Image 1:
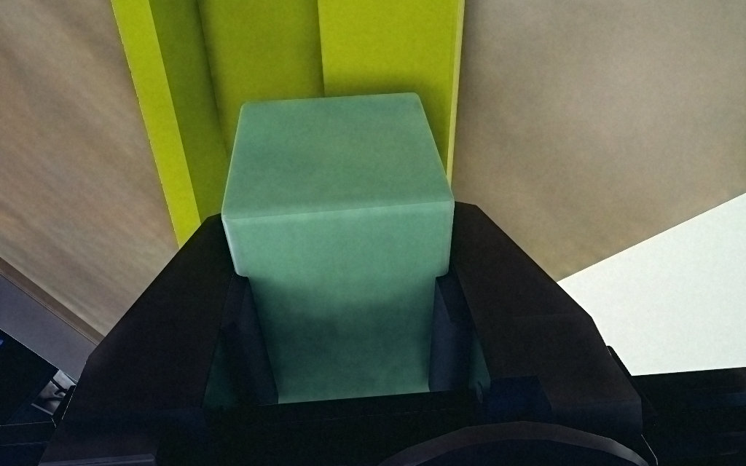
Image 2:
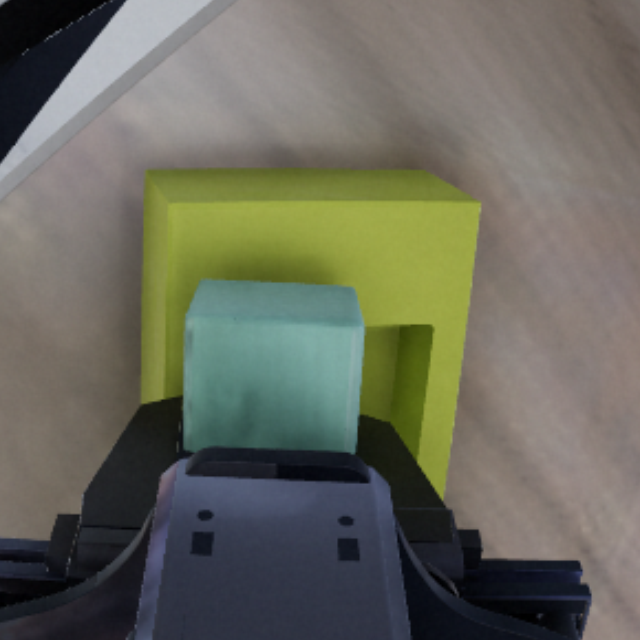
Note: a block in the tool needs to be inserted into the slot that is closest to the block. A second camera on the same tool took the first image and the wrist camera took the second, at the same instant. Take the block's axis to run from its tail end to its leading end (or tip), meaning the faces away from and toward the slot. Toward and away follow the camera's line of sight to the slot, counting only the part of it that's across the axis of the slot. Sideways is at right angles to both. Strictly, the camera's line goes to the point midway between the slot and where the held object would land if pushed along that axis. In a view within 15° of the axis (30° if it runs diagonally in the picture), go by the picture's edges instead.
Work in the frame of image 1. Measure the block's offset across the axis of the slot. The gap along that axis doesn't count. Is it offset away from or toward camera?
Away
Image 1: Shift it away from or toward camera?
Toward
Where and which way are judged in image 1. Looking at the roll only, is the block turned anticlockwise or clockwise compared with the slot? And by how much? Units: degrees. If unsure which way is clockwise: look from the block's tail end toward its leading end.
0 degrees
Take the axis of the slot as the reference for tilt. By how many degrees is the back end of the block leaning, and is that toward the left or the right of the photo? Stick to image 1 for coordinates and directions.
16°, toward the right.
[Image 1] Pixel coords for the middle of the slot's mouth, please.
(254, 148)
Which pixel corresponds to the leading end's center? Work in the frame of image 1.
(341, 239)
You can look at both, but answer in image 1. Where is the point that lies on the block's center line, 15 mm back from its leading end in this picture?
(345, 295)
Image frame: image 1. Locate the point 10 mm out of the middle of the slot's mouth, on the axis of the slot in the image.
(234, 171)
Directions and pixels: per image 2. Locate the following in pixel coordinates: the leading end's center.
(270, 437)
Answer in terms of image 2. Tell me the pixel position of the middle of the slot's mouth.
(347, 469)
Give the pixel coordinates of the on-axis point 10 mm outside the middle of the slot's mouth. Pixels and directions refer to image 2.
(362, 492)
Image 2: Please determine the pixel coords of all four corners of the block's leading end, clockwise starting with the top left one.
(198, 277), (355, 284), (335, 582), (193, 577)
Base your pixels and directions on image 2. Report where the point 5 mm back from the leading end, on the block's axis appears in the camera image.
(270, 446)
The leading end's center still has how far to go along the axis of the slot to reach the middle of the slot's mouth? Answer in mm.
10 mm
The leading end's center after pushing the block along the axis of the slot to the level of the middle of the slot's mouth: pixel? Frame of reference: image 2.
(258, 416)
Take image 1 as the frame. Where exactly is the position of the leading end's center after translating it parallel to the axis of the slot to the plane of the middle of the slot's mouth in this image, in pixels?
(352, 213)
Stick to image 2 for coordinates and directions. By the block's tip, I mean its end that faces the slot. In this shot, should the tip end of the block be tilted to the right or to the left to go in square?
It should be tilted to the left.
